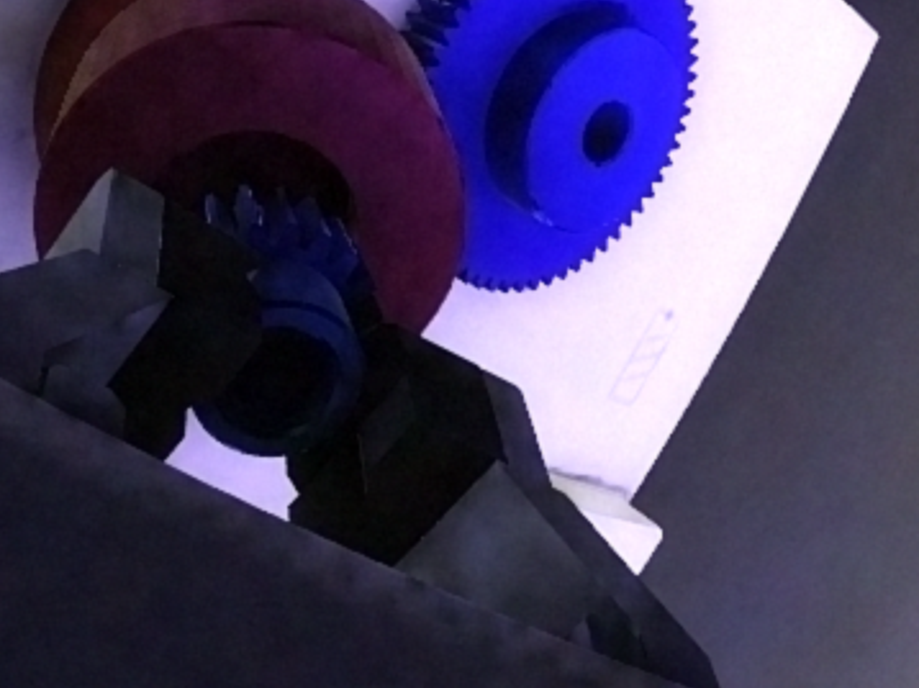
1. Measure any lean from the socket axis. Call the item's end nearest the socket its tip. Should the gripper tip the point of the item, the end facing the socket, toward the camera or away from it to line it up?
Toward the camera

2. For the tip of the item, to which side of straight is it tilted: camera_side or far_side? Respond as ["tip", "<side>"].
["tip", "far_side"]

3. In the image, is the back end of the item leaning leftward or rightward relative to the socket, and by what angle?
Rightward, 6°

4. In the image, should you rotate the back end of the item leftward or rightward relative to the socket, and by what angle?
Leftward, 6°
